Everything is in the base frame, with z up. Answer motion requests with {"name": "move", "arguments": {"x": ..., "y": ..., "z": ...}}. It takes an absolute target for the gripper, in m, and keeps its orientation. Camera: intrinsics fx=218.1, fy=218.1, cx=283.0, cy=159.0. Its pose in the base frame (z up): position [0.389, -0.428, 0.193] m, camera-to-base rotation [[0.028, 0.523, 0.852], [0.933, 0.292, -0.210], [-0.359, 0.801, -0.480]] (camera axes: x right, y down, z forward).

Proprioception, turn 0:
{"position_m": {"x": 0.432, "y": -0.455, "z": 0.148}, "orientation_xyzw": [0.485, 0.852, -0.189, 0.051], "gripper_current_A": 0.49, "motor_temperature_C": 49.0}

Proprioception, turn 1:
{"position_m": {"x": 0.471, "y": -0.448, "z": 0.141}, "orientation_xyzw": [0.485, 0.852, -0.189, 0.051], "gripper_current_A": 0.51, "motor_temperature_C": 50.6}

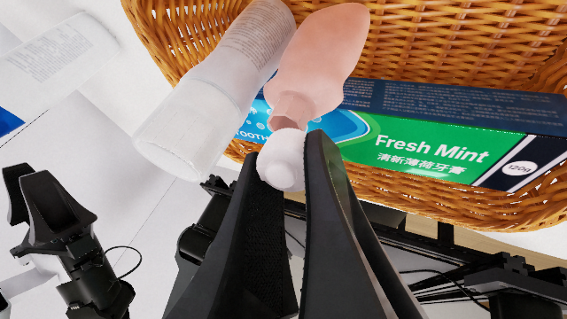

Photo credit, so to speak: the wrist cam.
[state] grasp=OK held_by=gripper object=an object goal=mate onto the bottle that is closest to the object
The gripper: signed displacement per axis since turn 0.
{"x": 0.039, "y": 0.007, "z": -0.007}
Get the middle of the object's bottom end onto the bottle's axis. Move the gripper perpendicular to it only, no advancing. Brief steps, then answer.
Now at {"x": 0.471, "y": -0.448, "z": 0.141}
Move by {"x": 0.004, "y": -0.010, "z": 0.000}
x: 0.471 + 0.004 = 0.475
y: -0.448 - 0.010 = -0.458
z: 0.141 + 0.000 = 0.141
So: {"name": "move", "arguments": {"x": 0.475, "y": -0.458, "z": 0.141}}
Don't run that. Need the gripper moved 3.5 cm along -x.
{"name": "move", "arguments": {"x": 0.436, "y": -0.448, "z": 0.141}}
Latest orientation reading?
[0.485, 0.852, -0.189, 0.051]
